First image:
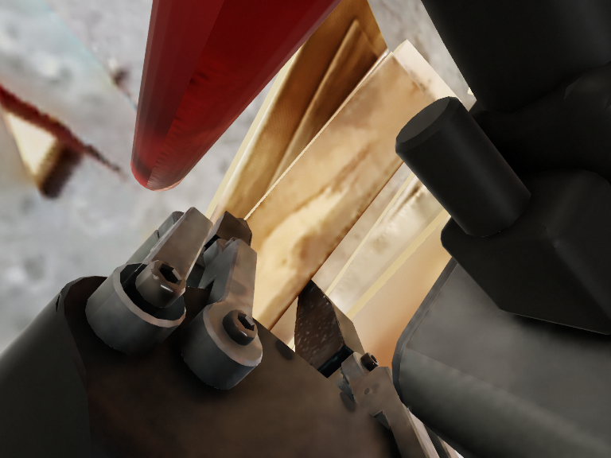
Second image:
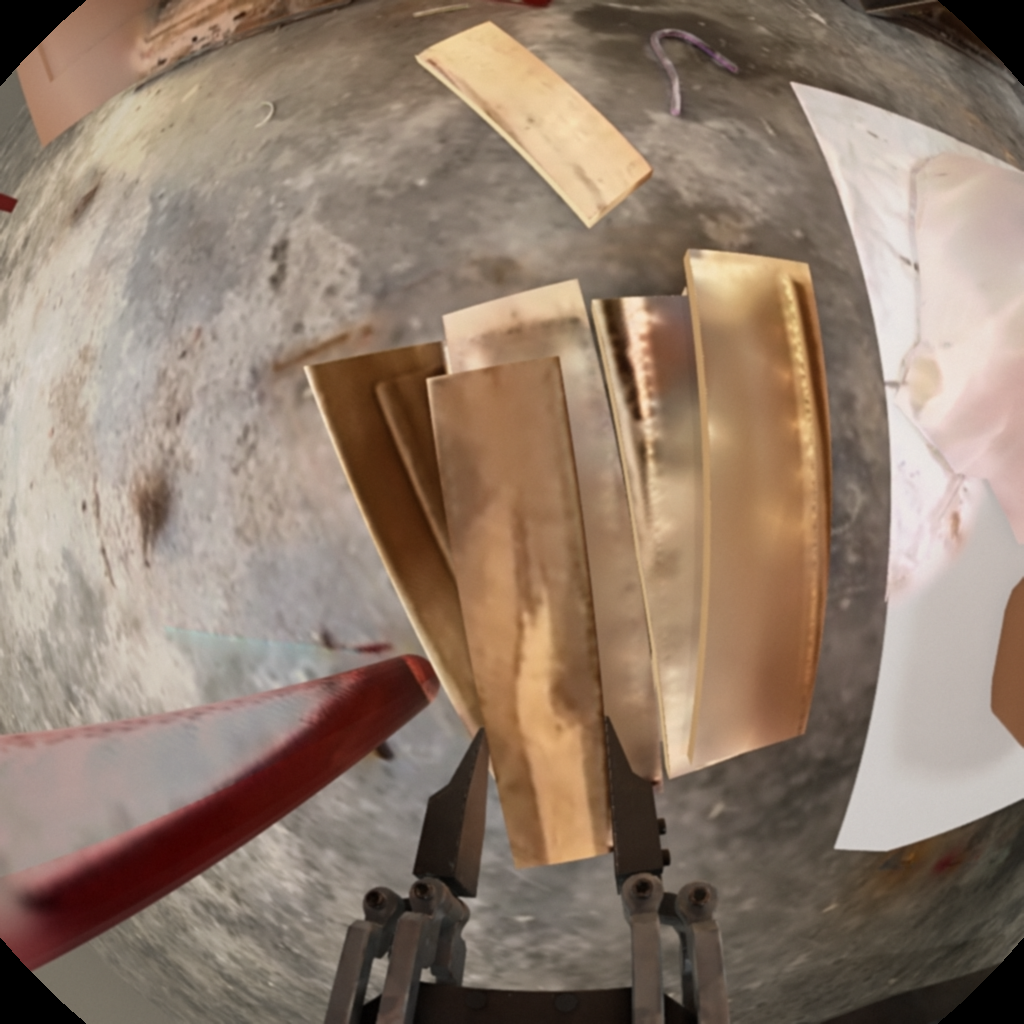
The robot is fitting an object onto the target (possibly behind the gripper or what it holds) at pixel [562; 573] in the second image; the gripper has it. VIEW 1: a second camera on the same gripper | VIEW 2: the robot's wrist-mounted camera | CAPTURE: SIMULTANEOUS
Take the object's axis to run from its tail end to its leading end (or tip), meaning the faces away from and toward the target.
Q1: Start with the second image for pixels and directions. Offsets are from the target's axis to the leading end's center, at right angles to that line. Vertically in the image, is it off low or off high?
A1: Low
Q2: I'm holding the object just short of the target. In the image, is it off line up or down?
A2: down
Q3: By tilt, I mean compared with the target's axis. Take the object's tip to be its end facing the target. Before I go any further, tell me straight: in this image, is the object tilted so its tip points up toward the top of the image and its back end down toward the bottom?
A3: No
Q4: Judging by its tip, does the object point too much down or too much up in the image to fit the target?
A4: down
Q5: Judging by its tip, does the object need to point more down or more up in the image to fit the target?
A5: up
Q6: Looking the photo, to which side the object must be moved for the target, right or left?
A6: Right
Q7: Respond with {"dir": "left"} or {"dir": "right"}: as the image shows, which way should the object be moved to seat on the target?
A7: {"dir": "right"}
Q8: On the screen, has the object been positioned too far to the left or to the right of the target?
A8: It has been positioned too far to the left.
